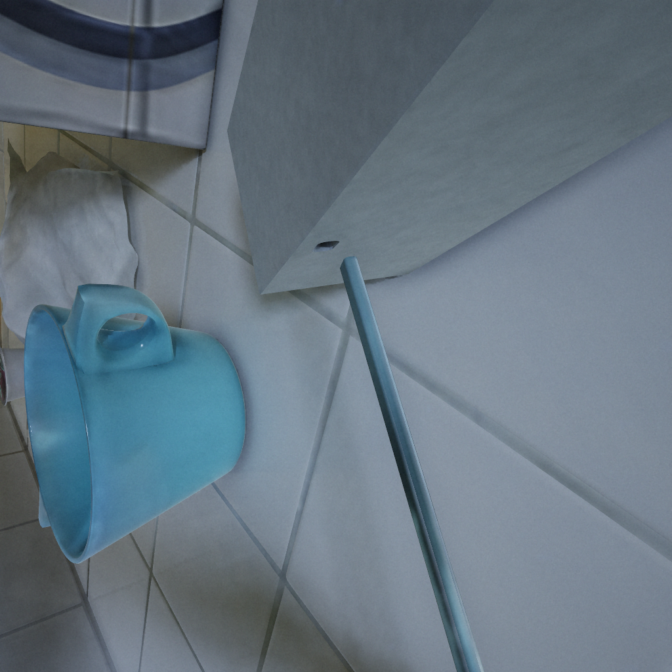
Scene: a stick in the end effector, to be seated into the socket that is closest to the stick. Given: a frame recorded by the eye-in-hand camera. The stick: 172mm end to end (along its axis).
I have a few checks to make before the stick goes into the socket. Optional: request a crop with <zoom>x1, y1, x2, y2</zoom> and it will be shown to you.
<zoom>220, 180, 440, 400</zoom>
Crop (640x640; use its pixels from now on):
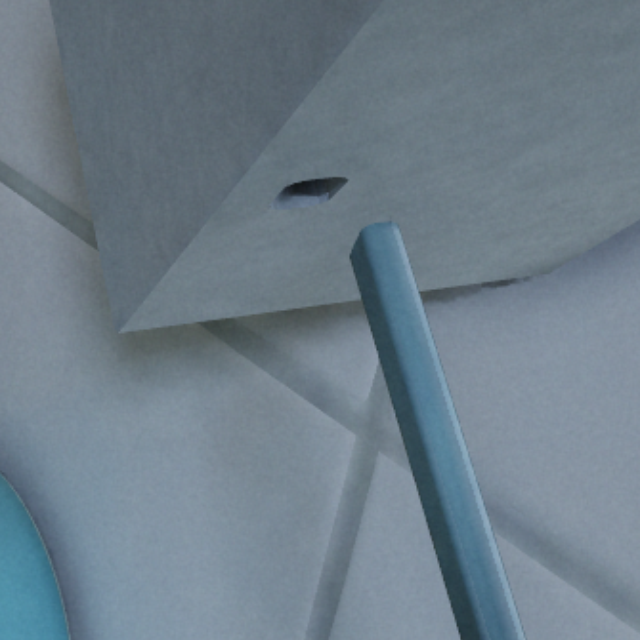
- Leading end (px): (374, 242)
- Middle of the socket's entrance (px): (307, 193)
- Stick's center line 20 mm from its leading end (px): (461, 534)
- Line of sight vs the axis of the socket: 75 degrees
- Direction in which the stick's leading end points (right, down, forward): [-0.24, -0.89, 0.38]
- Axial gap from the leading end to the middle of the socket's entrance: 4.8 mm
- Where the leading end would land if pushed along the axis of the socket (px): (358, 169)
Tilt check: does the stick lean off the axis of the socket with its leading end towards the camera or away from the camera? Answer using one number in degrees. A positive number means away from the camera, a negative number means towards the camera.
17
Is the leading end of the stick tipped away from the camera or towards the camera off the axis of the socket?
Away
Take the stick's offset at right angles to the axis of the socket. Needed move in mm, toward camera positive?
-3.2 mm
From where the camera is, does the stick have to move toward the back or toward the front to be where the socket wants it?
back
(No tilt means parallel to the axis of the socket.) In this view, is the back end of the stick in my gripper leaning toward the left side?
No
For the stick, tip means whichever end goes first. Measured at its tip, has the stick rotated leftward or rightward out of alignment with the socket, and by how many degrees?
Leftward, 4°
